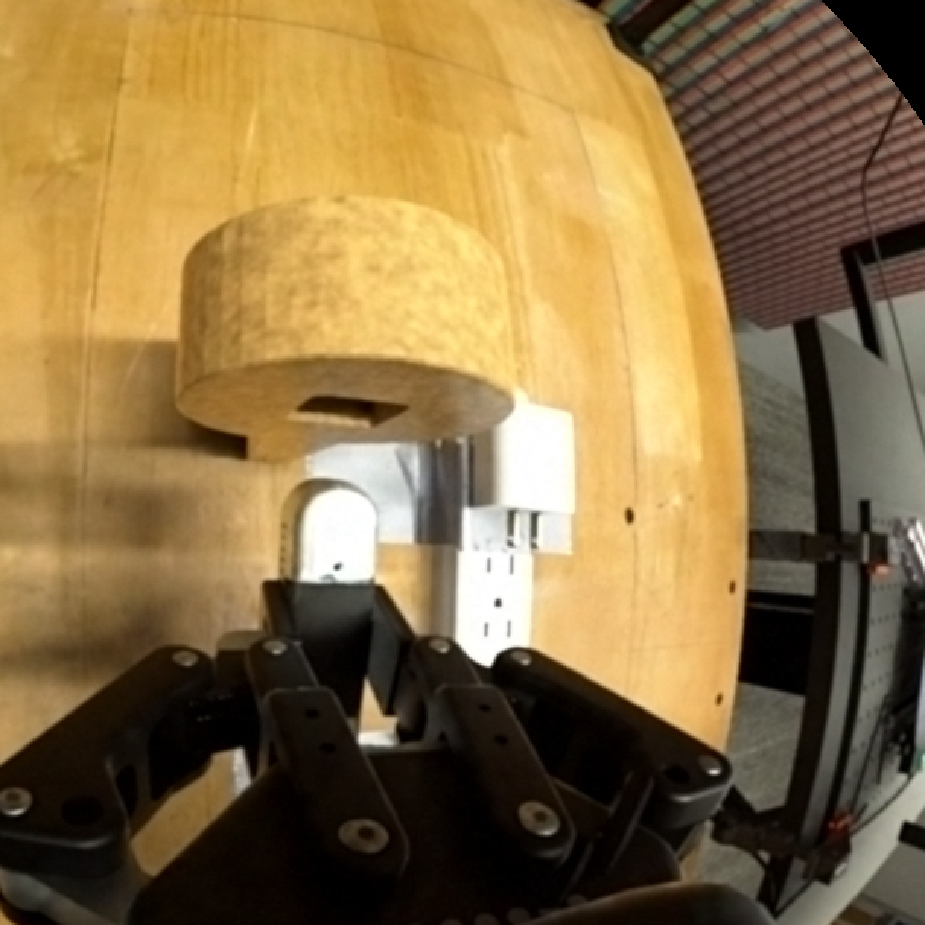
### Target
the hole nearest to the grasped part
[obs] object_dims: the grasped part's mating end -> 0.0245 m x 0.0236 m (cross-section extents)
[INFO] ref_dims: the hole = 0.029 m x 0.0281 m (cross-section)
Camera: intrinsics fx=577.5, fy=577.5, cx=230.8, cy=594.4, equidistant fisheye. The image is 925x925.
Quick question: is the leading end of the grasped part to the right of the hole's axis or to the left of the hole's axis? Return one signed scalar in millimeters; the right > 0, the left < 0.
-4.4

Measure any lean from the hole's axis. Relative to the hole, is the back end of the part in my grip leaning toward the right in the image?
No

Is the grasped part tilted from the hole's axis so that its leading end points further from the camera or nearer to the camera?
Nearer

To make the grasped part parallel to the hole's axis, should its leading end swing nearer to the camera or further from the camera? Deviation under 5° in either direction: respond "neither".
Further

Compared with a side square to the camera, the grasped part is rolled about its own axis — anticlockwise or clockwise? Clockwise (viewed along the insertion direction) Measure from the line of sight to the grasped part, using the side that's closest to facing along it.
Clockwise

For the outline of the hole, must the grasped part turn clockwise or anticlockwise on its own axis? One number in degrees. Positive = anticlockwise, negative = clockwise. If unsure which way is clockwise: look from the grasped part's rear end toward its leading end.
-7
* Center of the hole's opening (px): [346, 412]
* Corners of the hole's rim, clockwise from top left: [283, 419], [313, 393], [417, 406], [373, 427]
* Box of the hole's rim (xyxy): [283, 393, 417, 427]
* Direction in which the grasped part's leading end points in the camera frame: [0.03, -0.97, -0.23]

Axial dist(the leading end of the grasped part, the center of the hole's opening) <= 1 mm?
No
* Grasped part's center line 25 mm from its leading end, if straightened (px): [329, 571]
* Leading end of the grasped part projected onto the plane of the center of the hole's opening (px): [330, 412]
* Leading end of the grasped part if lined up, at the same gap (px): [346, 478]
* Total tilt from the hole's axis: 9°
